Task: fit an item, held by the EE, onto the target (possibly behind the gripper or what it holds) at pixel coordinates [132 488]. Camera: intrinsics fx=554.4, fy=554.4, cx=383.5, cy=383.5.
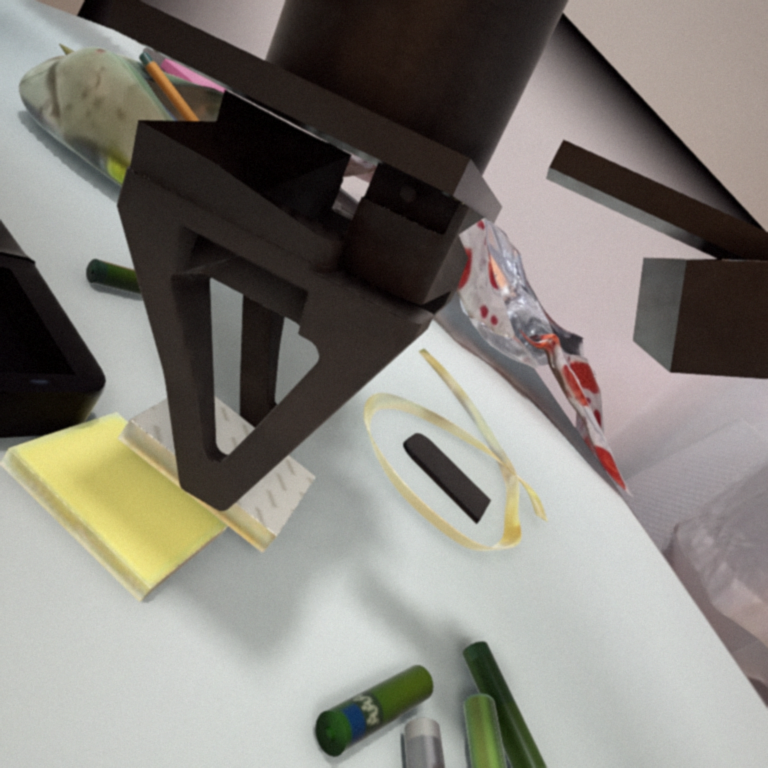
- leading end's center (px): [220, 468]
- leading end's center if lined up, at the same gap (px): [152, 459]
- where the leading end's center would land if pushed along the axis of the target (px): [199, 493]
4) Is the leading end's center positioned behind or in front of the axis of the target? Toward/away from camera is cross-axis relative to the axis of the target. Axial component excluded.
behind
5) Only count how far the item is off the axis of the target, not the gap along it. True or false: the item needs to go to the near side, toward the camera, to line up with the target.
True
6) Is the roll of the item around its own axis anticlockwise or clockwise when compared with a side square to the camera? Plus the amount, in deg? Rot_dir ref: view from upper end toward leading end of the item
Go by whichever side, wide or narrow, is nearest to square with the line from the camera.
clockwise, 6 degrees
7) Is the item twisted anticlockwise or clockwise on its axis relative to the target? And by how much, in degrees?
anticlockwise, 7 degrees
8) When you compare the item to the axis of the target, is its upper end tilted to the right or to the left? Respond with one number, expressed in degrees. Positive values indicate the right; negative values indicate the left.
-1
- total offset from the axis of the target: 0.022 m
